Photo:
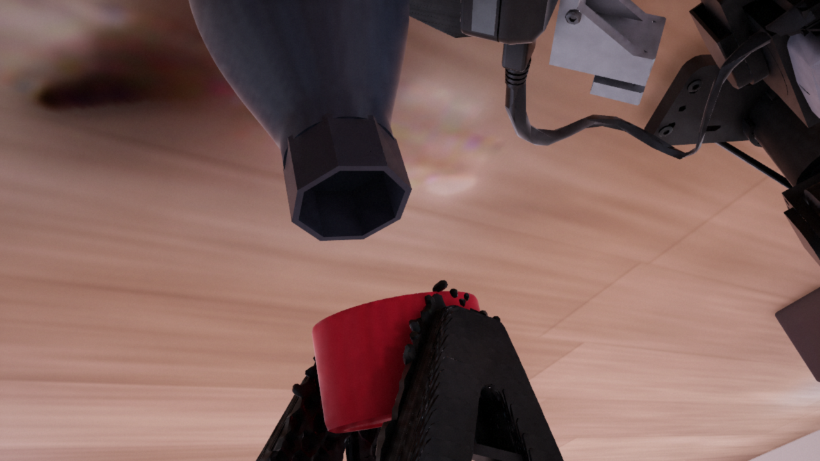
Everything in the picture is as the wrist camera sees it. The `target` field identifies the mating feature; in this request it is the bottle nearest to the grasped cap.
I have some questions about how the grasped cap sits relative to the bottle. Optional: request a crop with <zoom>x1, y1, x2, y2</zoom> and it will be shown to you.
<zoom>220, 90, 550, 420</zoom>
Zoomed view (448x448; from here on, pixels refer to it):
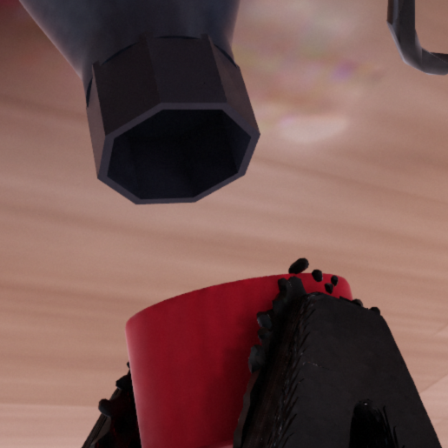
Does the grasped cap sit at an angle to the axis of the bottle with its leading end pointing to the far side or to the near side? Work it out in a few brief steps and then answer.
If it were straight, the grasped cap would be seen about 62° from end-on
It's seen about 78° from end-on
Its tail end leans 78 - 62 = 16° to the far side, so its leading end points to the near side
Final answer: near side
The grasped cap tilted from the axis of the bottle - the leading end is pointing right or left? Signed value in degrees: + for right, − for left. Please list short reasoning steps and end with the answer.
Leading end at (237, 305)
10 mm back along its center line: (251, 376)
If it were straight, that would be at (253, 370)
The difference has a component of 4.0 px left
At about 7.39 px/mm, that's 4.0 / 7.39 = 0.5 mm
Its tail end leans asin(0.5 / 10) = 3° that way, so its leading end points right
Final answer: 3
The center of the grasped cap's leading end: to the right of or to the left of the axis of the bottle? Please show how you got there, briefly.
Leading end at (237, 305), bottle at (179, 156)
Gap along the axis ≈ 28.1 mm
Pushed straight on, it lands at (198, 153)
Its miss has a component of 20.1 px right
Scale that way ≈ 6.3 px/mm
Offset = 20.1 / 6.3 = 3.2 mm
Final answer: right
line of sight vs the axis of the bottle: 52°
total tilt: 17°
